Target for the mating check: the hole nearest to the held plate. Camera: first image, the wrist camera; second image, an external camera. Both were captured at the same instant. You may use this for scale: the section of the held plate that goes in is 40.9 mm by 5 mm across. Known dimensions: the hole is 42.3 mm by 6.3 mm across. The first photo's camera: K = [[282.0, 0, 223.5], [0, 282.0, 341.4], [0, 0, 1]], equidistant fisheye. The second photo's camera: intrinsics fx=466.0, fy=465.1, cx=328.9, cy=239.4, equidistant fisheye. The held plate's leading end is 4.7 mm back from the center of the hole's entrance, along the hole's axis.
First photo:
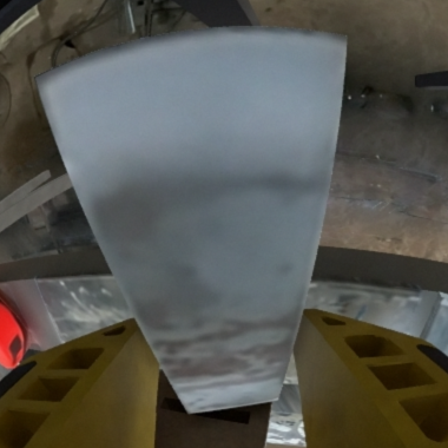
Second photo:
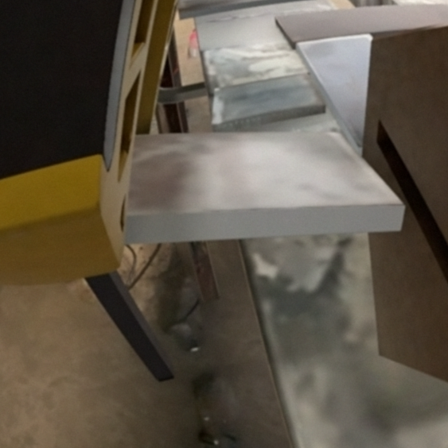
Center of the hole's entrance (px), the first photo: x=204, y=410
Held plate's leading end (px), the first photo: x=232, y=403
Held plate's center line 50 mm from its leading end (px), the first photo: x=225, y=341
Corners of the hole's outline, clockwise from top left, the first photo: x=164, y=397, x=250, y=412, x=248, y=424, x=160, y=408
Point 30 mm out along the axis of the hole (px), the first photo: x=193, y=372
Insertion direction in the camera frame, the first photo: [0.07, 0.68, 0.73]
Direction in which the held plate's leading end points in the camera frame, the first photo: [0.07, 0.54, 0.84]
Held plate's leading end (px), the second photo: x=367, y=172
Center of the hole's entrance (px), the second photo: x=415, y=200
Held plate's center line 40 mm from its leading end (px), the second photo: x=161, y=177
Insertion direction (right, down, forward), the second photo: [0.97, -0.18, 0.17]
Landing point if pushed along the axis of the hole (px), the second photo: x=389, y=169
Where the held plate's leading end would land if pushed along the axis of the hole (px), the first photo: x=233, y=408

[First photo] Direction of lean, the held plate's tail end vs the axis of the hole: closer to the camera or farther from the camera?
Closer

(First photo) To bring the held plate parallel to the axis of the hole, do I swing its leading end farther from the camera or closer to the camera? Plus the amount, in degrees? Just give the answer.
Closer, 9.6 degrees

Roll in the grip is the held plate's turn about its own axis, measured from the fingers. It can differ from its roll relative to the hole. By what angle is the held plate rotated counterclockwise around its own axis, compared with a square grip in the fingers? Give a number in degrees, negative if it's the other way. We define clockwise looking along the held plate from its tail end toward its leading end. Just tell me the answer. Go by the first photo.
6.7

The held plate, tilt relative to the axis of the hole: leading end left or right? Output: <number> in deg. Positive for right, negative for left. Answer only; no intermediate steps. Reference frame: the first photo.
1.4

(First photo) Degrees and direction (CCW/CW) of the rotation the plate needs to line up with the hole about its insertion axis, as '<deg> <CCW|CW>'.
20.0 CW

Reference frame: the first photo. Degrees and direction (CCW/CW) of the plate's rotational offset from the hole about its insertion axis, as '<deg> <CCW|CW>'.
20.0 CCW

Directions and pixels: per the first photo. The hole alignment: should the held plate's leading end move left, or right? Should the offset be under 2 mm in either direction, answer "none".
Left

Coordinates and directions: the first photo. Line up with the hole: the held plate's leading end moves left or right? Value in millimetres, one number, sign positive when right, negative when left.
-13
